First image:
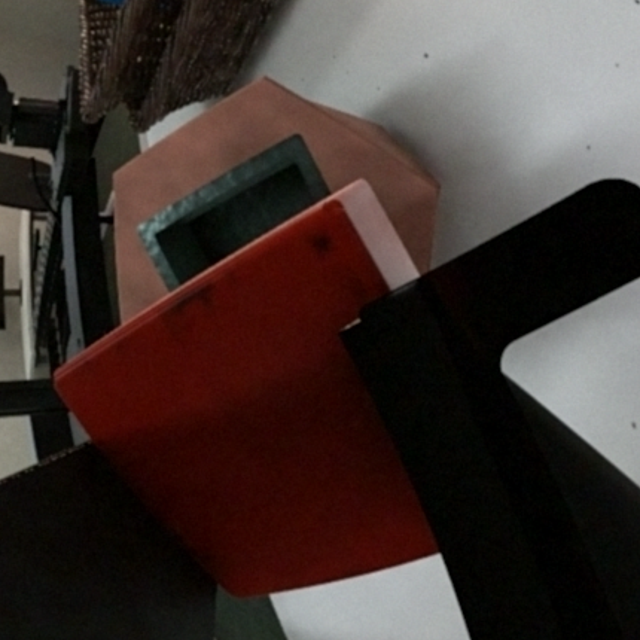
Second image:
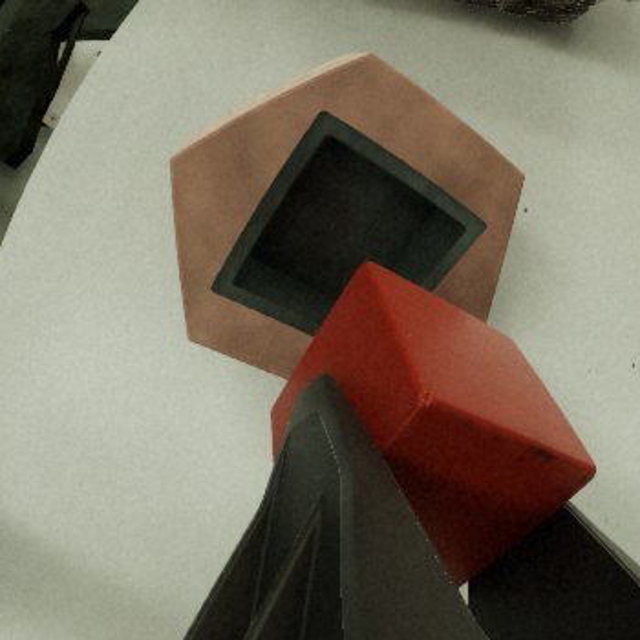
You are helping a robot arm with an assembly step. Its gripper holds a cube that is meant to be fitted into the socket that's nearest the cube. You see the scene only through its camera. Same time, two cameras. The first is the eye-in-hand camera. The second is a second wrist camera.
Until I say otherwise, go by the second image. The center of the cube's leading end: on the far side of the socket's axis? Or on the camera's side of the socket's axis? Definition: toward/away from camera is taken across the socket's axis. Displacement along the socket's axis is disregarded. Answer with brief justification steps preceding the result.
The second image: leading end at (392, 372), socket at (350, 251)
The first image: leading end at (323, 329), socket at (257, 273)
Let g be the gap along the axis, d the offset away from the second image's camera, and s the offset to the right in the second image
s ≈ -1.5 mm
In the second image it looks 34.2 mm out along the axis: 0.42 g + 0.91 d + 0.01 s = 34.2
In the first image it looks -2.7 mm out along the axis: 0.37 g - 0.6 d - 0.71 s = -2.7
Solving: g = 29.1 mm, d = 24.2 mm
=> Far side

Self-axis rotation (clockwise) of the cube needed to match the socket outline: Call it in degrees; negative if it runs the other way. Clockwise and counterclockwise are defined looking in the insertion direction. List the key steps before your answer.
Across its leading end, its midline runs from (345, 434) to (447, 300)
Matched to the socket, that would run from (341, 432) to (452, 303)
So it's rolled about 4° counterclockwise
=> 4
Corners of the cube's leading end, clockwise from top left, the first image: (182, 285), (364, 176), (469, 371), (291, 447)
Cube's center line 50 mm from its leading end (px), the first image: (266, 470)
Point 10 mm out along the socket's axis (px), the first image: (247, 282)
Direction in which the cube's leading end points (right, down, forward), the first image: [0.16, -0.26, 0.95]
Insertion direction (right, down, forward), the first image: [0.15, -0.26, 0.95]
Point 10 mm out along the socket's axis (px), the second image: (356, 265)
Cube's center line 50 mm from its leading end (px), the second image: (445, 524)
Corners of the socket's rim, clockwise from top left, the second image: (327, 133), (467, 228), (368, 348), (230, 283)
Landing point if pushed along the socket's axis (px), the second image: (371, 317)
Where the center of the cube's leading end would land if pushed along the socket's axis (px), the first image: (337, 293)

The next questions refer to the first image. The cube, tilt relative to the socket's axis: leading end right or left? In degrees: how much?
0°

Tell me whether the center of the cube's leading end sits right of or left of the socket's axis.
Right

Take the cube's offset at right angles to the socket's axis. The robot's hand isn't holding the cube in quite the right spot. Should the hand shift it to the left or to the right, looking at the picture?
It should shift it to the left.
